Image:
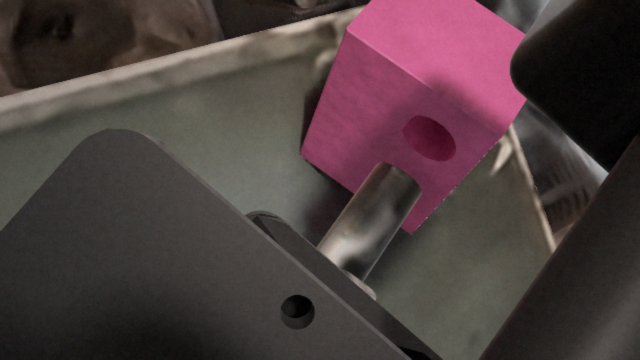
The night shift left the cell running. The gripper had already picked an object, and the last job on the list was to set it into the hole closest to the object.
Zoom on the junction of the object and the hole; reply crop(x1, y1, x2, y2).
crop(250, 80, 480, 310)
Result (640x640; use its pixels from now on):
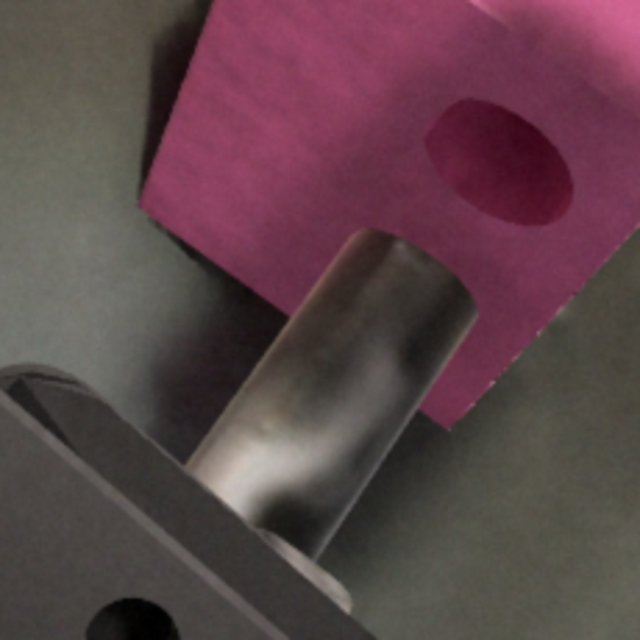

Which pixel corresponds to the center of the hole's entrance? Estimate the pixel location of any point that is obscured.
[497, 163]

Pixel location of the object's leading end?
[414, 274]

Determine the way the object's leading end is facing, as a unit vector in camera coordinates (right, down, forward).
[0.57, -0.76, 0.32]

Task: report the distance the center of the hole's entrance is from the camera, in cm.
20.1 cm

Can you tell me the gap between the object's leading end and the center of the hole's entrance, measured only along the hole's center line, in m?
0.018

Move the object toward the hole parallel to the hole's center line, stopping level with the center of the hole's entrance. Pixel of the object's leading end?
[496, 161]

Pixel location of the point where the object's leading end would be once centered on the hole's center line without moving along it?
[415, 277]

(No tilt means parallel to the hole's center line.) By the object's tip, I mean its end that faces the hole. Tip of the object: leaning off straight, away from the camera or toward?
Toward

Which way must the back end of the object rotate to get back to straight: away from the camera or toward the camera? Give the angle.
Toward the camera, 8.8°
